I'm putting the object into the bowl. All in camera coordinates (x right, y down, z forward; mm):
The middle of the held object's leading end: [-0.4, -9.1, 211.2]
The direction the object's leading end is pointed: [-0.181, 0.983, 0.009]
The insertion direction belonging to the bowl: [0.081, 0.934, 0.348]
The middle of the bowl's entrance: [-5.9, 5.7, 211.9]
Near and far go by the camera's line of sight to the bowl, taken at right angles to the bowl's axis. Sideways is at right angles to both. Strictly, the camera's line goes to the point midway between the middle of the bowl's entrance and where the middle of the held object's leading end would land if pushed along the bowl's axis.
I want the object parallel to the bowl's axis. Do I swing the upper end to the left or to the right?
left

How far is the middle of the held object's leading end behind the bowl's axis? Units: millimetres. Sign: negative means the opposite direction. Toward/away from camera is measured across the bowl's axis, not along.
+4.2

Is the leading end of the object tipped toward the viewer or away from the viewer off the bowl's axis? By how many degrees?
20° toward

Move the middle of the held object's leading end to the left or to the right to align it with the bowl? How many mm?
6.8 mm left
